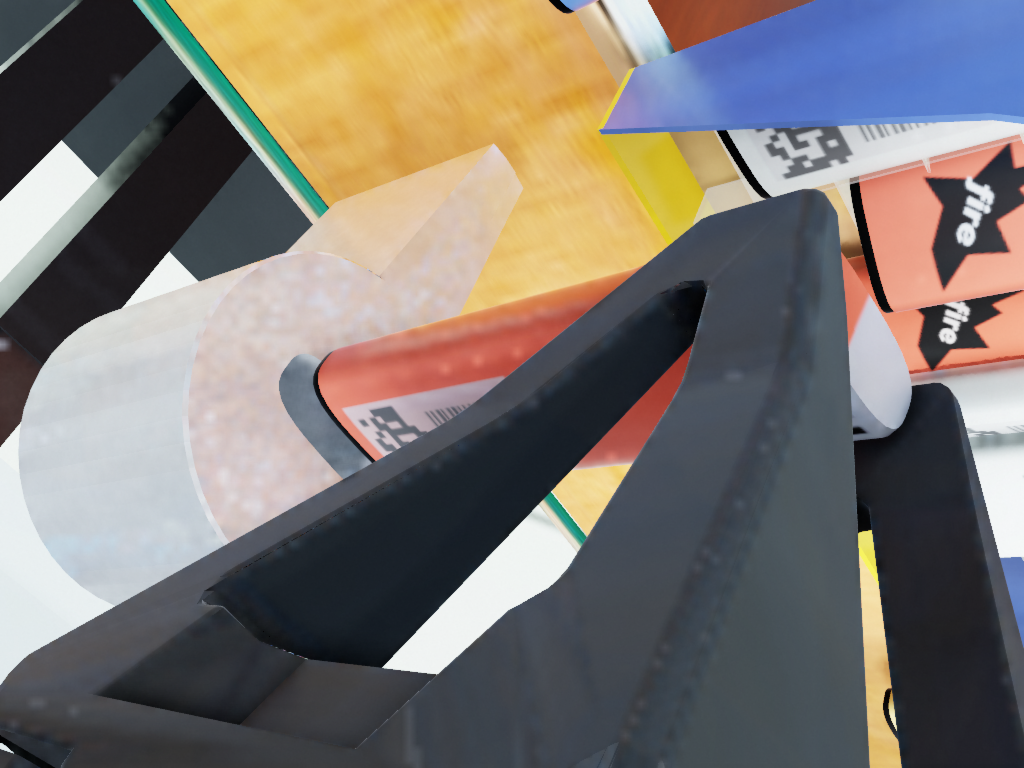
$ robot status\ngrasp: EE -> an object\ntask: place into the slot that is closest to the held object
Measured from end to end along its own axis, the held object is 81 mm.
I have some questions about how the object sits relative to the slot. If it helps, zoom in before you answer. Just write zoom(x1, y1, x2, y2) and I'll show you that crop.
zoom(200, 250, 610, 660)
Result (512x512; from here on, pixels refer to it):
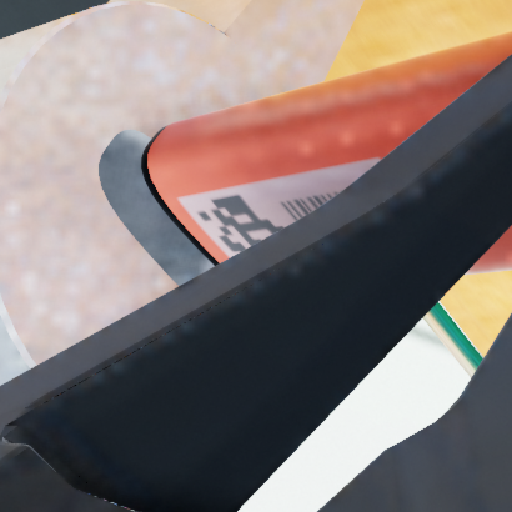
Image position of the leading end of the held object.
(217, 211)
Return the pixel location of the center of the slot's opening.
(173, 219)
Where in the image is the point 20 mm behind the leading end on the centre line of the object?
(324, 192)
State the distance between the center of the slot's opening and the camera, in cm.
17.6 cm
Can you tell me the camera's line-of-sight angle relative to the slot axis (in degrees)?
42 degrees
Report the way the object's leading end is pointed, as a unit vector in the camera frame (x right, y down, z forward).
[-0.67, 0.13, 0.73]
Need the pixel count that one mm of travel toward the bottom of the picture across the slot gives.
8.2
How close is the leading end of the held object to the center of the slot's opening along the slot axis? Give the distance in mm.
7.2 mm
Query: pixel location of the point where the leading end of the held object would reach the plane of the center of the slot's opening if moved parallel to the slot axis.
(177, 219)
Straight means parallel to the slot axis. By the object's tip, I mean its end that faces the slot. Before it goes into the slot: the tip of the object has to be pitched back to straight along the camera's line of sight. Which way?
Toward the lens
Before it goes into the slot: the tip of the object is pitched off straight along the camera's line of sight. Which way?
Away from the lens
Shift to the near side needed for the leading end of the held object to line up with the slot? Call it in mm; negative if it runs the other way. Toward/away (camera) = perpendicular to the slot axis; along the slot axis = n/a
0.6
